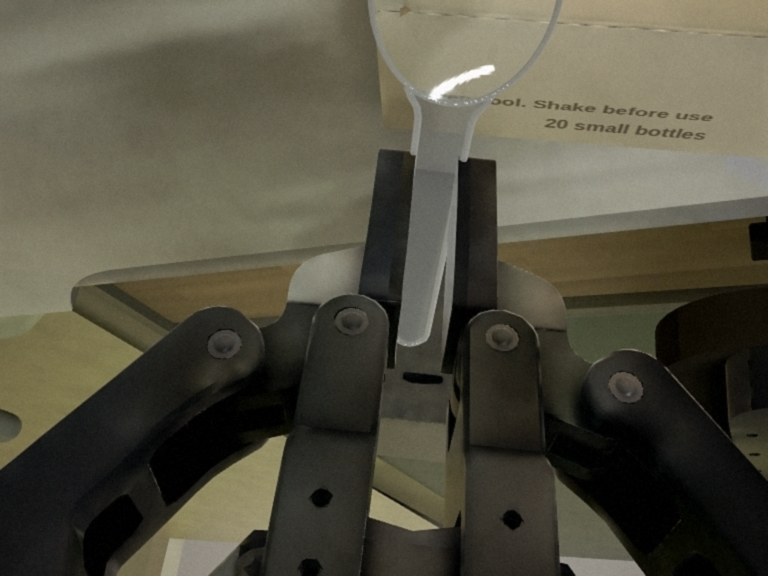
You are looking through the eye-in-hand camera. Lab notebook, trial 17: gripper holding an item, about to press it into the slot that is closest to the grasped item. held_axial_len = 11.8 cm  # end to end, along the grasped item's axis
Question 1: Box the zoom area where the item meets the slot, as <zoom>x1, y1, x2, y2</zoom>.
<zoom>290, 240, 480, 430</zoom>
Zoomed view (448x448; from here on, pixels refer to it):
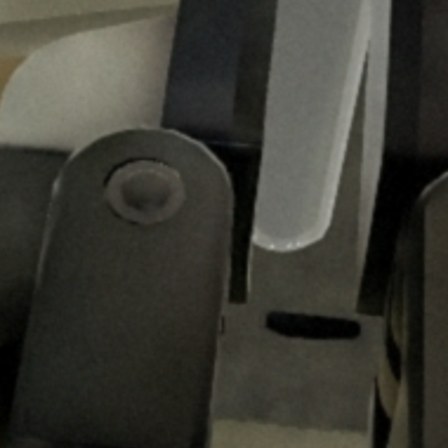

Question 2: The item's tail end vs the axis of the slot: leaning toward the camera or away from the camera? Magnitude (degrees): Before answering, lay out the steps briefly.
If it were straight, the item would be seen about 22° from end-on
It's seen about 33° from end-on
Its tail end leans 33 - 22 = 11° away from the camera, so its leading end points toward the camera
Final answer: Away, 11°

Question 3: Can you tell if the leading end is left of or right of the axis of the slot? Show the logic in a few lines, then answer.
Leading end at (276, 245), slot at (312, 327)
Gap along the axis ≈ 17.5 mm
Pushed straight in, it lands at (267, 299)
Its miss has a component of 49.5 px left
Scale that way ≈ 8.54 px/mm
Offset = 49.5 / 8.54 = 5.8 mm
Final answer: Left

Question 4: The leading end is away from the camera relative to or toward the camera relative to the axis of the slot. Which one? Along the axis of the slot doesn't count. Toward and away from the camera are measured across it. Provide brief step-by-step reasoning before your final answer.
Leading end at (276, 245), slot at (312, 327)
Gap along the axis ≈ 17.5 mm
Pushed straight in, it lands at (267, 299)
Its miss has a component of 18.2 px away from the camera
Scale that way ≈ 8.07 px/mm
Offset = 18.2 / 8.07 = 2.3 mm
Final answer: Away
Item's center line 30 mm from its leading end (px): (305, 78)
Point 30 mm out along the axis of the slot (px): (335, 232)
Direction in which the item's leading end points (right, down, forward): [-0.07, 0.59, 0.80]
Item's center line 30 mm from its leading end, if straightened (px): (296, 129)
